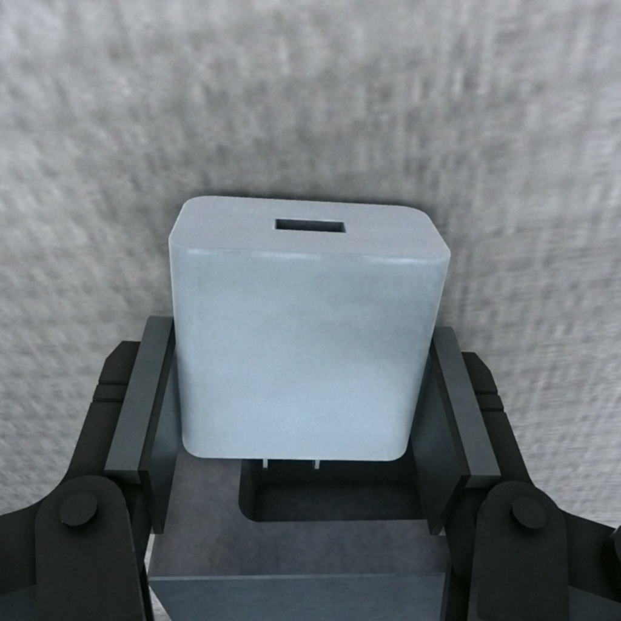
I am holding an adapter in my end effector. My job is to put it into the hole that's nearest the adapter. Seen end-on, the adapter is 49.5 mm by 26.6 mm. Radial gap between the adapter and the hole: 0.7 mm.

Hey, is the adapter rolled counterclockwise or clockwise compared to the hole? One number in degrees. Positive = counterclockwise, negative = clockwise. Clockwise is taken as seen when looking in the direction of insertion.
2
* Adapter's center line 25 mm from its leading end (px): (296, 389)
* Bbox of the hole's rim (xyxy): [236, 418, 450, 522]
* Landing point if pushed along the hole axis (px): (290, 472)
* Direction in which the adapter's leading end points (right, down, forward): [-0.07, 0.85, 0.52]
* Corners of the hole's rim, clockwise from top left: (245, 421), (430, 418), (450, 519), (236, 522)

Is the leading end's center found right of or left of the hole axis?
Left

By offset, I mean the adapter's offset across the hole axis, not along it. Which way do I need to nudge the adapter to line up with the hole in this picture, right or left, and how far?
Right, 13 mm

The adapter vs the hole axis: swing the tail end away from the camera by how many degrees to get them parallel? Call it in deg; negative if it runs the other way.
-14

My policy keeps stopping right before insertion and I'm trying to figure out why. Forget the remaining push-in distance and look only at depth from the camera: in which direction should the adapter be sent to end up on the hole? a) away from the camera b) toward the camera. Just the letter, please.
a

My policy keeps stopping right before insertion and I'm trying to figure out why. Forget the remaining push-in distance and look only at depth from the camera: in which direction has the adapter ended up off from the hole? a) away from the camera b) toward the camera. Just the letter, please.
b
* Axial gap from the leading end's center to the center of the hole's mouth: 3 mm
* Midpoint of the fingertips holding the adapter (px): (300, 362)
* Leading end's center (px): (290, 467)

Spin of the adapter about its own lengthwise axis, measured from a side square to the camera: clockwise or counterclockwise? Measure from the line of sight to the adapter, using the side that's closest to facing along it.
Counterclockwise
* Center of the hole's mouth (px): (340, 466)

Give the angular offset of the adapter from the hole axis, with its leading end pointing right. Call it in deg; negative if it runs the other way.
-5

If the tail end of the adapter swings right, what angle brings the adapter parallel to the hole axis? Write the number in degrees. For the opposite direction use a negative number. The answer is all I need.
-5
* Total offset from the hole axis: 13 mm
